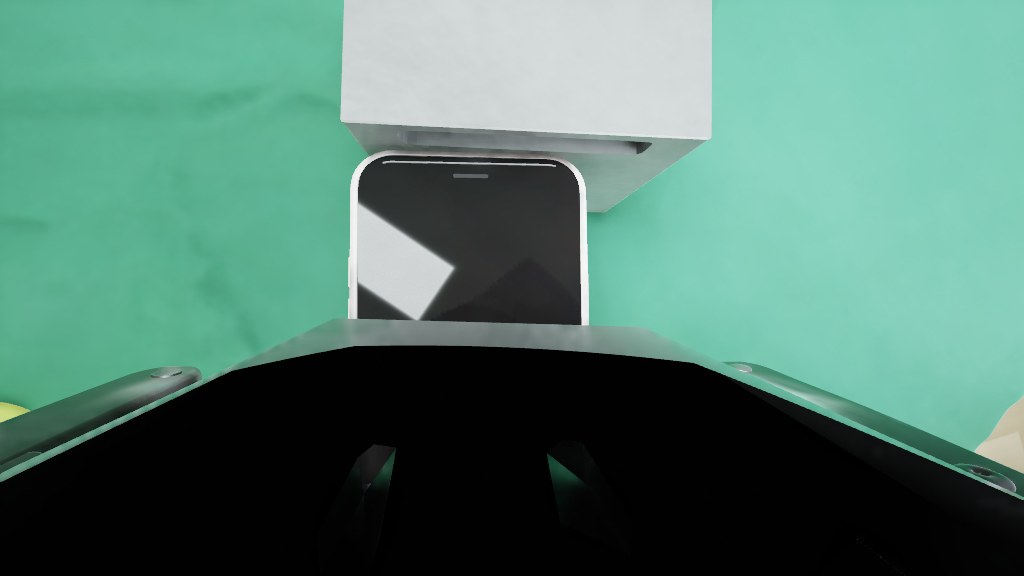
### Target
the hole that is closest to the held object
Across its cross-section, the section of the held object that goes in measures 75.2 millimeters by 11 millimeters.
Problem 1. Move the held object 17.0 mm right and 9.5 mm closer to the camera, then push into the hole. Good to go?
Yes. It's already straight, so go ahead.
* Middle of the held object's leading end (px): x=471, y=155
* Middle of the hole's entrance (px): x=525, y=143
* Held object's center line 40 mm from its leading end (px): x=471, y=278
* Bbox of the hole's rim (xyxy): [396, 129, 654, 155]
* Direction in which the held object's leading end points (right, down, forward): [0.00, -1.00, 0.04]
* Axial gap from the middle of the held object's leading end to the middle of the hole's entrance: 1.2 mm
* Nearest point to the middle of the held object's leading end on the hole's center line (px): x=525, y=147
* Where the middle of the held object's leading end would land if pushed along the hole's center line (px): x=471, y=152
